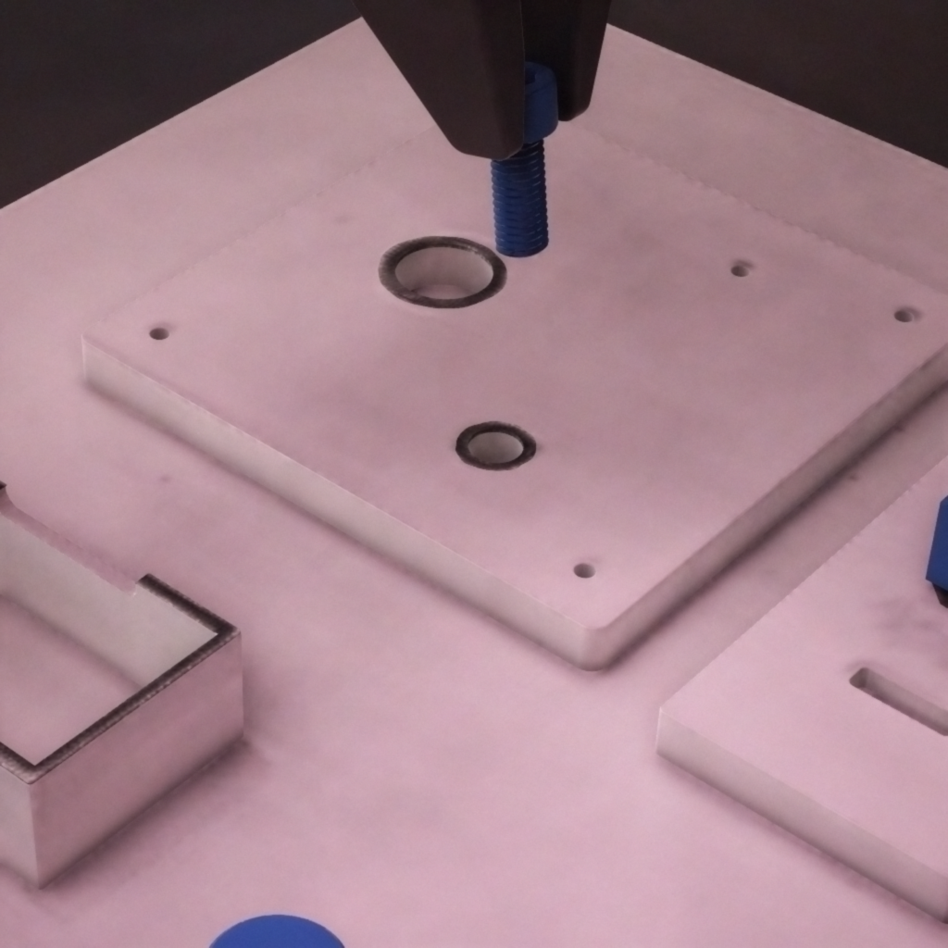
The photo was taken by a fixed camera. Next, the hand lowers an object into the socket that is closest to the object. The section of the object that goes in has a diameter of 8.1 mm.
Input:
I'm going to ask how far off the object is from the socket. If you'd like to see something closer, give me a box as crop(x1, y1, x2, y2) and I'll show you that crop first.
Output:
crop(240, 10, 710, 480)
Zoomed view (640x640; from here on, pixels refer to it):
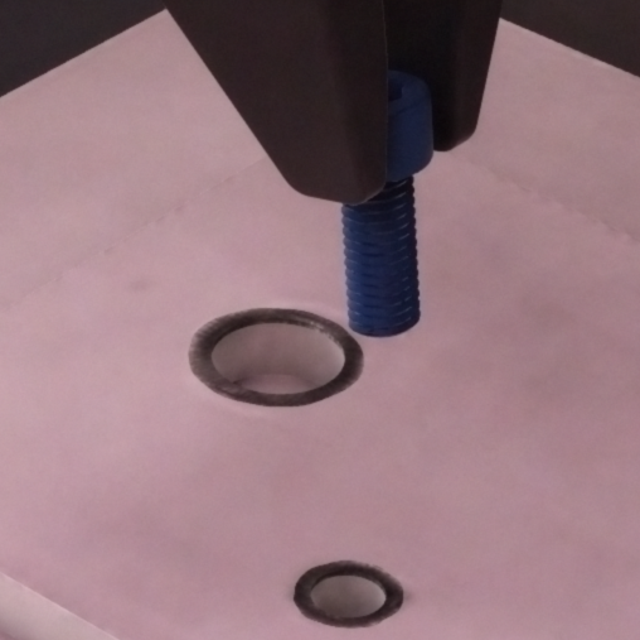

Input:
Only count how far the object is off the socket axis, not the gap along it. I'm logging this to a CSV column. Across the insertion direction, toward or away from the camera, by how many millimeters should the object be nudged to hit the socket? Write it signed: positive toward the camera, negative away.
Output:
6

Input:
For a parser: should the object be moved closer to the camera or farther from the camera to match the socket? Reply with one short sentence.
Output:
It should be moved closer to the camera.

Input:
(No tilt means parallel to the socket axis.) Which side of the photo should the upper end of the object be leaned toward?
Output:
The right.

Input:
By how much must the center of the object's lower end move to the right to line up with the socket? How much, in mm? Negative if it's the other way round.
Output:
-2

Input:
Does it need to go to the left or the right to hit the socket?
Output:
left

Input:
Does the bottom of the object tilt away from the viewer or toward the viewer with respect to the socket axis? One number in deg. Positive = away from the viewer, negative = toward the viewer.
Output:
-5

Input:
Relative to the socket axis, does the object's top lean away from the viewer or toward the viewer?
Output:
Away
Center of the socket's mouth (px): (348, 593)
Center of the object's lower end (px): (384, 321)
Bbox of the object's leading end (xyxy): [348, 304, 420, 339]
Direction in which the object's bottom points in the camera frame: [0.06, 0.84, 0.55]
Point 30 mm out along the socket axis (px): (360, 382)

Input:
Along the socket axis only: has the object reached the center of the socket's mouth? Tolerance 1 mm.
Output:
No
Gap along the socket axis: 34 mm
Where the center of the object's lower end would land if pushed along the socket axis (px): (370, 563)
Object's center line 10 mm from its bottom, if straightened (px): (389, 246)
